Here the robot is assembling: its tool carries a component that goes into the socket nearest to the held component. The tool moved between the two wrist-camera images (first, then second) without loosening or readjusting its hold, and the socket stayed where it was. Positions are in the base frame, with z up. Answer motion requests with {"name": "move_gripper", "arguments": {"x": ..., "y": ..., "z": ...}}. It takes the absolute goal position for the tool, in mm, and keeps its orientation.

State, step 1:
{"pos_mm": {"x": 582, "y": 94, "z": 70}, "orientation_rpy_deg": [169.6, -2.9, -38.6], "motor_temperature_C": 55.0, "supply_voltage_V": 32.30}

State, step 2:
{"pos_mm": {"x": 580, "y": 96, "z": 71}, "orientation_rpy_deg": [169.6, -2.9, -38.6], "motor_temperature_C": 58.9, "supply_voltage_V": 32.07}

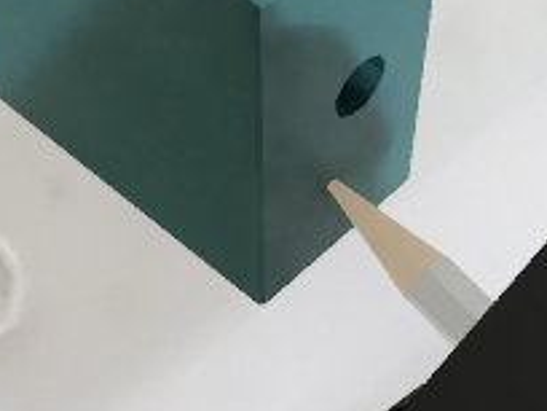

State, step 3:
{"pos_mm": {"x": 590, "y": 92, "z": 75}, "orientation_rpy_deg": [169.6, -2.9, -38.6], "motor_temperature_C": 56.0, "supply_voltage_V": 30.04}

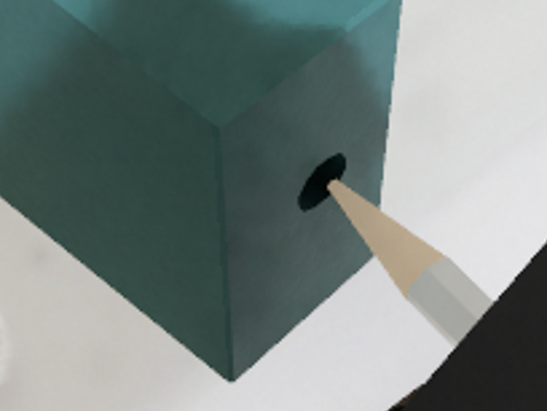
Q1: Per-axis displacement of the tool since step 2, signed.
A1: {"x": 10, "y": -4, "z": 4}
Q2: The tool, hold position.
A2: {"name": "move_gripper", "arguments": {"x": 590, "y": 92, "z": 75}}
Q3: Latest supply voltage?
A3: 30.04 V
